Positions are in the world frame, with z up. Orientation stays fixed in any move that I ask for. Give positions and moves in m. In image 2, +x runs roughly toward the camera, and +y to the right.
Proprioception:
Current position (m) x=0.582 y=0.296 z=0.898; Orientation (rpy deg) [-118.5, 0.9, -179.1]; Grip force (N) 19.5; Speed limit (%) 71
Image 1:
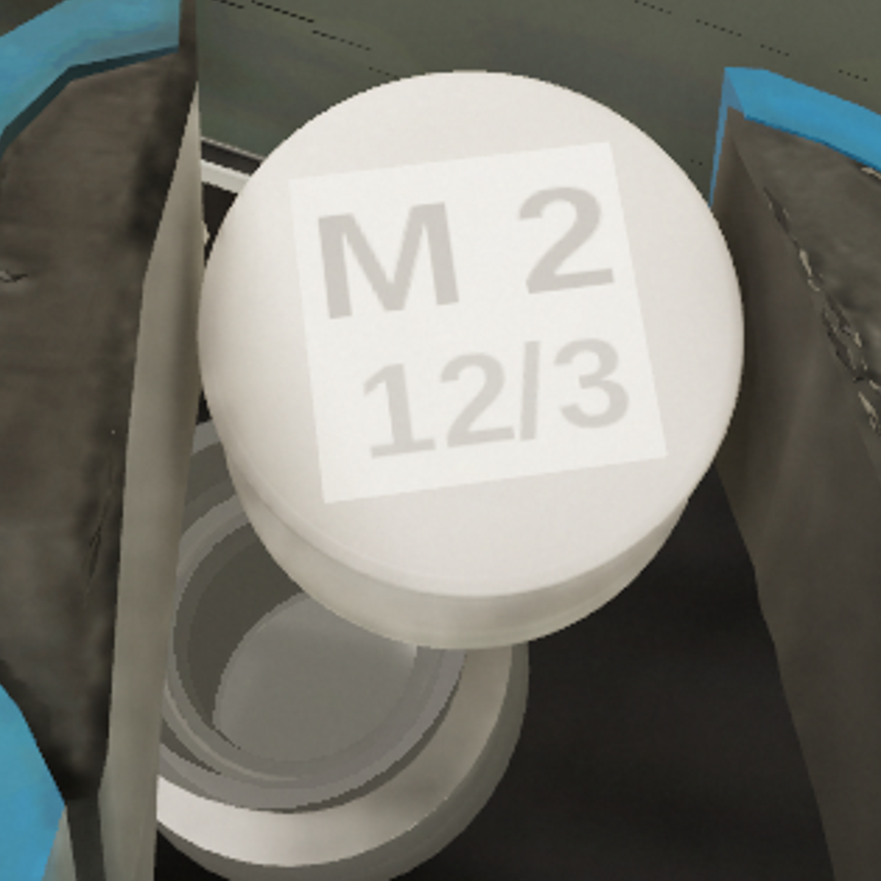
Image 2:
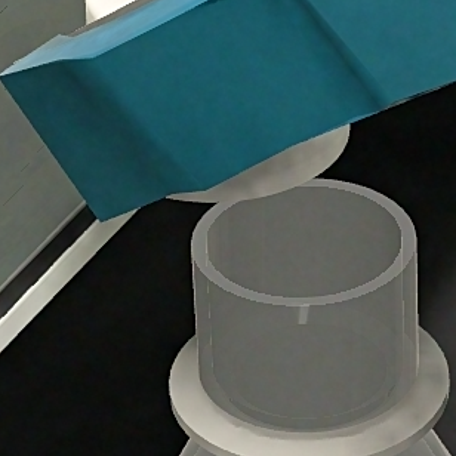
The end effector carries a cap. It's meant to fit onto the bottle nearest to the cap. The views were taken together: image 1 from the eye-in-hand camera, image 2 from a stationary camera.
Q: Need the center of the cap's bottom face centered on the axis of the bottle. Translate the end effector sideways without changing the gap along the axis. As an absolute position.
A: x=0.598 y=0.311 z=0.898
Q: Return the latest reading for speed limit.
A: 71%
